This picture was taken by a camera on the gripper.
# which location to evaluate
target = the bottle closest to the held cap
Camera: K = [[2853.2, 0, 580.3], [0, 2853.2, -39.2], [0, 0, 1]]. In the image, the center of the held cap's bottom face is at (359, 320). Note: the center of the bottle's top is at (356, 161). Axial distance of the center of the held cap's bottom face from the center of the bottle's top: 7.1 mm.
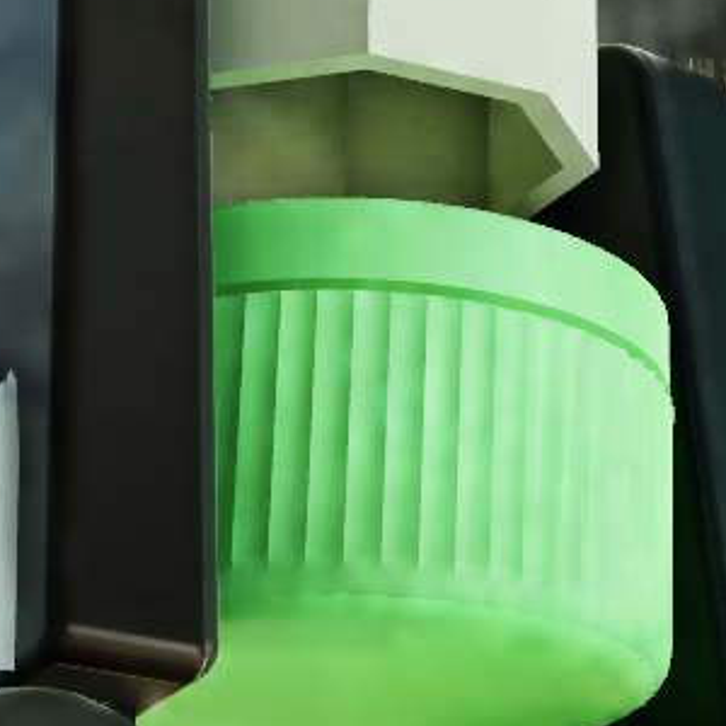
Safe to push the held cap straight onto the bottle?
Yes. It's lined up and straight, so push it straight on.

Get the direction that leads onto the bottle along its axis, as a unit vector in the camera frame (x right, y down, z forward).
[0.00, -0.88, 0.47]

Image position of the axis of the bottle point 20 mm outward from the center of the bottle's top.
(337, 619)

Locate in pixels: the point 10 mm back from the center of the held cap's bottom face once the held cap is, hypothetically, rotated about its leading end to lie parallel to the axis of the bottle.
(350, 552)

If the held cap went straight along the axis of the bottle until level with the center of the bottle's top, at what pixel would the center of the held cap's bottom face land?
(365, 166)

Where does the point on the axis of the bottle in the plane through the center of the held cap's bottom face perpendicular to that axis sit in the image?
(349, 316)
